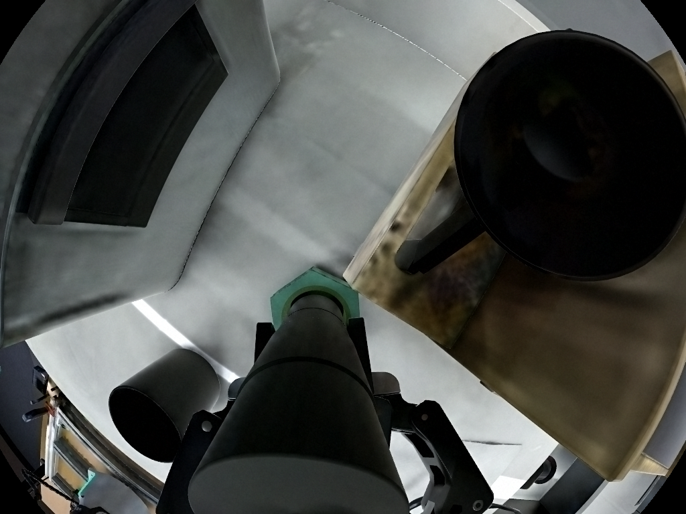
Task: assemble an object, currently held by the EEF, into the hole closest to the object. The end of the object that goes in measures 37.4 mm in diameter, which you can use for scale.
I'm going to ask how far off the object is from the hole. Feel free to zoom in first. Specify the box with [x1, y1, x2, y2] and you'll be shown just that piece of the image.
[190, 240, 410, 460]
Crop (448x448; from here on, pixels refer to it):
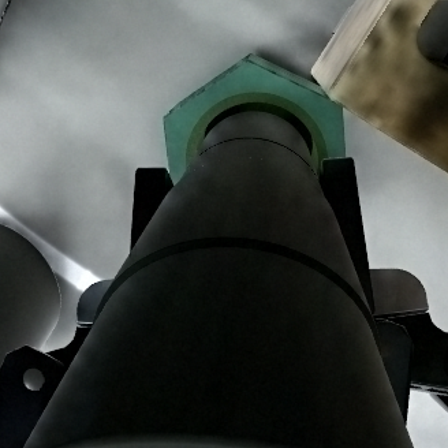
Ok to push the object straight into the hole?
Yes. It's lined up and straight, so push it straight in.
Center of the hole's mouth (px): (256, 162)
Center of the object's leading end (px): (254, 166)
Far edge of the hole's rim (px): (251, 219)
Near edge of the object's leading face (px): (259, 111)
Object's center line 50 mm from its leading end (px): (249, 215)
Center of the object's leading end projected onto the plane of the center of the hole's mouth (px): (254, 165)
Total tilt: 1.5°
